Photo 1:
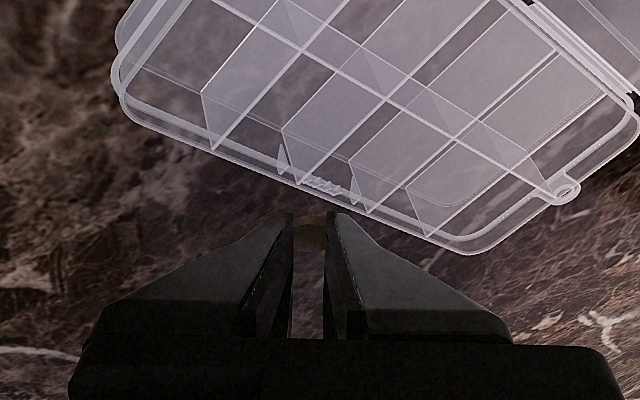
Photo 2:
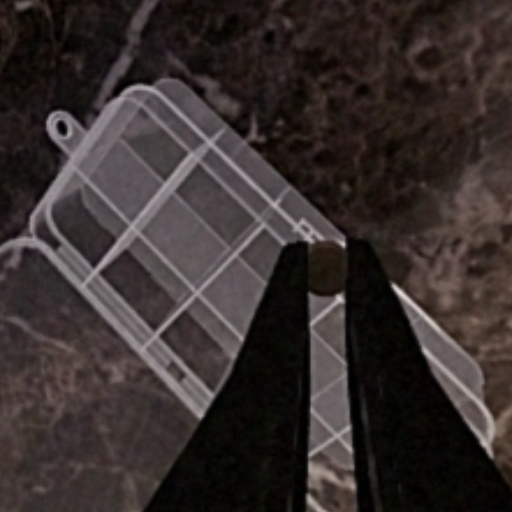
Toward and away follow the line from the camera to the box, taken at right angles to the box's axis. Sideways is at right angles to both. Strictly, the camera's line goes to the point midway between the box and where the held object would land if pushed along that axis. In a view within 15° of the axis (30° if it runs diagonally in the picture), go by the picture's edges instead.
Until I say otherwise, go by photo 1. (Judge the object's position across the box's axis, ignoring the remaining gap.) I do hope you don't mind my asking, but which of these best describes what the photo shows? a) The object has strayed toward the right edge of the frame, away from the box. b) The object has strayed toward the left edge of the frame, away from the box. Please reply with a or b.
b

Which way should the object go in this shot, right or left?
It should go right.

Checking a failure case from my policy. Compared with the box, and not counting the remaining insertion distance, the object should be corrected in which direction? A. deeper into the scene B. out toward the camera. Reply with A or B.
B

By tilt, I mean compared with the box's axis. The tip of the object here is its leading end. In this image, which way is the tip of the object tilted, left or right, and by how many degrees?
Right, 15 degrees

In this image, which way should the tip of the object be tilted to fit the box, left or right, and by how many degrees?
Left, 15 degrees

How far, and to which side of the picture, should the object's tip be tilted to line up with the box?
15° to the left
